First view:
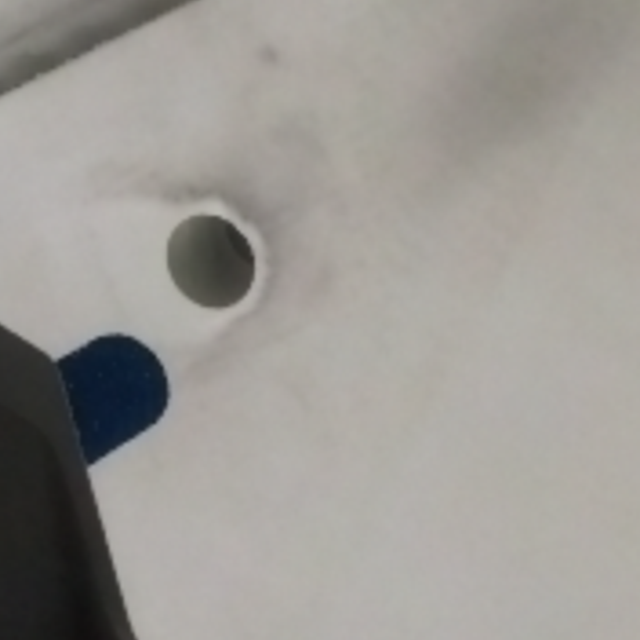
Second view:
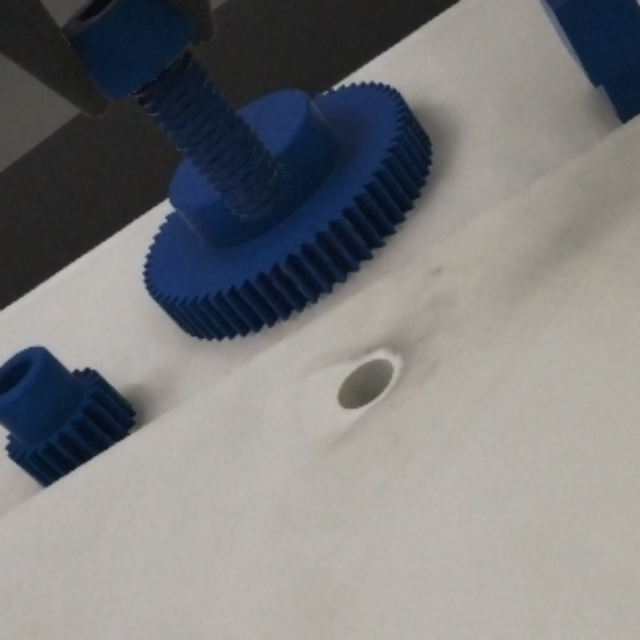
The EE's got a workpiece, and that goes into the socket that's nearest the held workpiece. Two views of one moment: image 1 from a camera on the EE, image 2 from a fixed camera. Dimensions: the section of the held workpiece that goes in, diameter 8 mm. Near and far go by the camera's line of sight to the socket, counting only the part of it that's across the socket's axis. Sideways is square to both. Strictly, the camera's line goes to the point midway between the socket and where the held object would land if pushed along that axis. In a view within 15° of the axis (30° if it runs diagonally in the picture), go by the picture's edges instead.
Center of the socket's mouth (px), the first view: (209, 261)
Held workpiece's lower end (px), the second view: (264, 198)
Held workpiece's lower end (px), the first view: (125, 381)
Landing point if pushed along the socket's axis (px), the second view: (407, 375)
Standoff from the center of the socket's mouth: 31.9 mm
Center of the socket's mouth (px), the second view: (365, 382)
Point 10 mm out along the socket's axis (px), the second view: (323, 333)
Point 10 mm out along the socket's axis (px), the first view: (163, 290)
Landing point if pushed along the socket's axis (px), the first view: (281, 277)
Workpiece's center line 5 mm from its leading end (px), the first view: (94, 399)

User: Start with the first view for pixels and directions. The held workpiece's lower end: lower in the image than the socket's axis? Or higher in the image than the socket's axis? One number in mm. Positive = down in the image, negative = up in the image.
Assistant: 0.3

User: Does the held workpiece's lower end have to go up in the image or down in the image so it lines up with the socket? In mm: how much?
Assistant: Up, 0.3 mm
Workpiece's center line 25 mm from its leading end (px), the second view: (119, 24)
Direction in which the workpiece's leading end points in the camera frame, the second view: [0.54, 0.63, 0.55]
